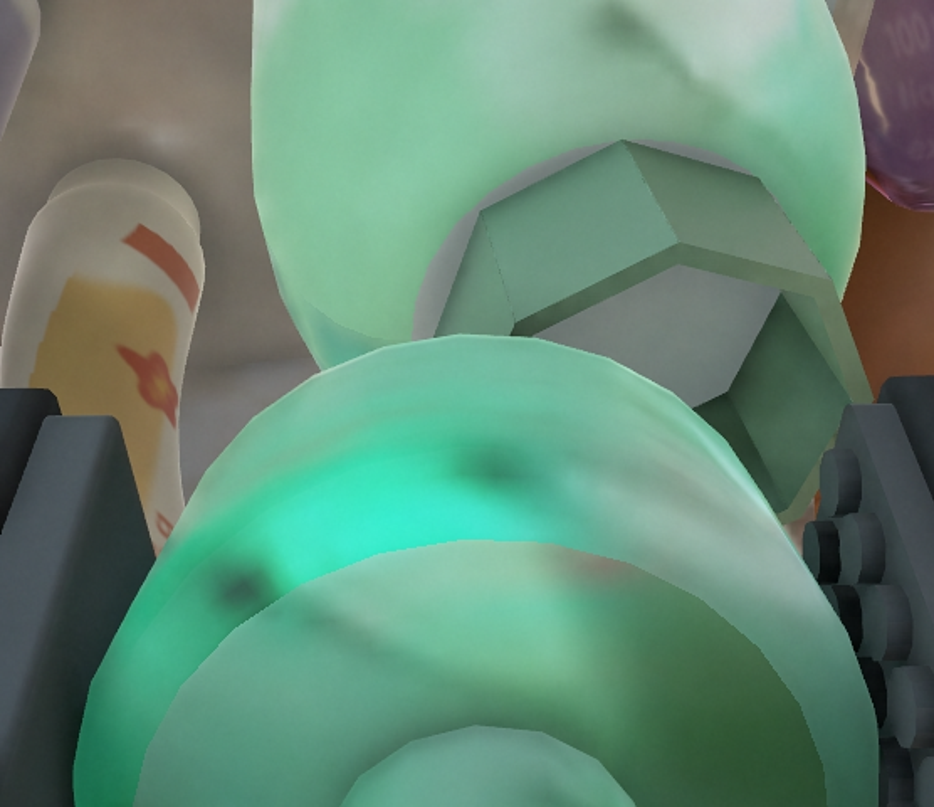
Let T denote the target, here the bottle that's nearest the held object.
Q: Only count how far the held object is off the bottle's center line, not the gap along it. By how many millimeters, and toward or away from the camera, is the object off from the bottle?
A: 4.4 mm toward the camera.
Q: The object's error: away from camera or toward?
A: Toward the camera.
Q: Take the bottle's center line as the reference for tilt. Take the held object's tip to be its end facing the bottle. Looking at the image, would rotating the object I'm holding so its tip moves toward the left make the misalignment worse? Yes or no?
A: No
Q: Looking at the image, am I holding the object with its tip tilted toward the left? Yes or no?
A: No
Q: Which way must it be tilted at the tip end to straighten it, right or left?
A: left
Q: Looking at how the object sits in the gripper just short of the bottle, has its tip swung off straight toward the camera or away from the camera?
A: Its tip has swung 20° away from the camera.
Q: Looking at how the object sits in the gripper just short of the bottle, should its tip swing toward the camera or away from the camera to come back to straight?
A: Its tip should swing 20° toward the camera.
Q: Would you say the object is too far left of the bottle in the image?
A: Yes
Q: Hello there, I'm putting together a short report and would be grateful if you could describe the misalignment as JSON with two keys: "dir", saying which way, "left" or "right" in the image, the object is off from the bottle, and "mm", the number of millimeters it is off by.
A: {"dir": "left", "mm": 14.6}
